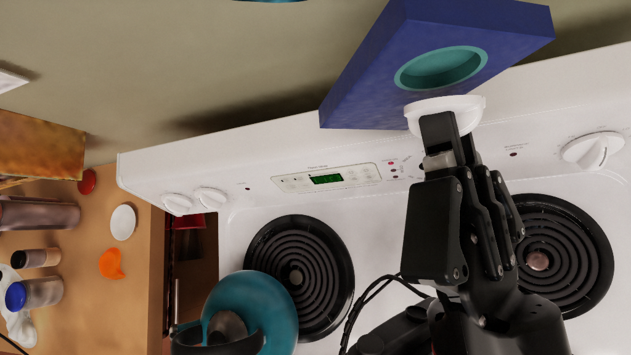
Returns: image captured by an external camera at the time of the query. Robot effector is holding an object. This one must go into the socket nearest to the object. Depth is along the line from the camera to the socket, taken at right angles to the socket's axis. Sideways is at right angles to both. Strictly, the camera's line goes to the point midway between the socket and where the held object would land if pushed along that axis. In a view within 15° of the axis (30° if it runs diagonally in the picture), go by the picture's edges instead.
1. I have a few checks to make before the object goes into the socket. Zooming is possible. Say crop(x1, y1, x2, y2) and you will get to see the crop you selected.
crop(350, 10, 510, 170)
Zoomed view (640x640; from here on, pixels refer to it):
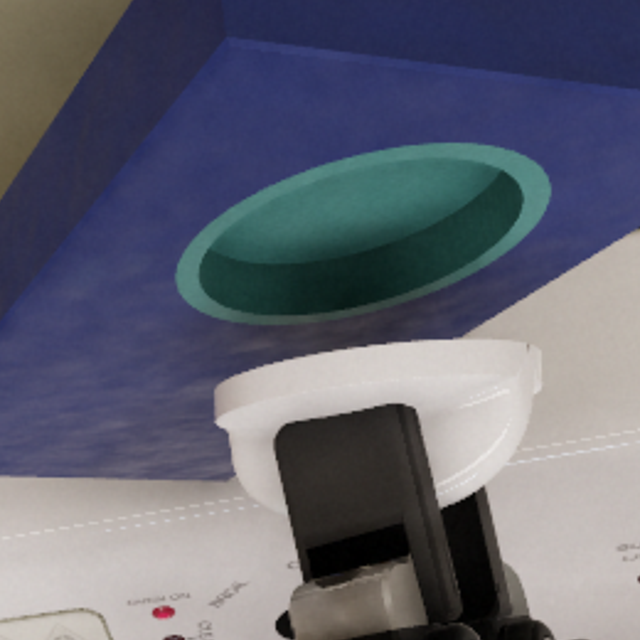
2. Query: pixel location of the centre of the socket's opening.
(353, 246)
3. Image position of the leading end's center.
(370, 375)
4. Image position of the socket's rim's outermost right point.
(523, 203)
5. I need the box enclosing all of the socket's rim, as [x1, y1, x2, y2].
[198, 158, 523, 315]
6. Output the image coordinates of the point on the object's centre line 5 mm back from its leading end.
(371, 405)
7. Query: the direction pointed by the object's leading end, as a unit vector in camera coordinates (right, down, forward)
[-0.05, -1.00, -0.03]
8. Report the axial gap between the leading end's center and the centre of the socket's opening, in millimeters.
23.6
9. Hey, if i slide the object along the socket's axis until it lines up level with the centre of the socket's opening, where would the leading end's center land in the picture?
(351, 246)
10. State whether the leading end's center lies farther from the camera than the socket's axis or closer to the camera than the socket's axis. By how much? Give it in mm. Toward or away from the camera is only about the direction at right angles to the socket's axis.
0.4 mm closer
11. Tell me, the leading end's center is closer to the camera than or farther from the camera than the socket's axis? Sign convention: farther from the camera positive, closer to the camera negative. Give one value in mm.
-0.4
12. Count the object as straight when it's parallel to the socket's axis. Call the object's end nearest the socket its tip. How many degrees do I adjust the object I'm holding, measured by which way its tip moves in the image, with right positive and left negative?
-6°
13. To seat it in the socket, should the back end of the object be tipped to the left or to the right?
right
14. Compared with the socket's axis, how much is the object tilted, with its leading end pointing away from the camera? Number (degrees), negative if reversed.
-10
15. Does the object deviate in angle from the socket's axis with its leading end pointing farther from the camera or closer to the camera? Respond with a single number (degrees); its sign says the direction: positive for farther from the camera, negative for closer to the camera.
-10
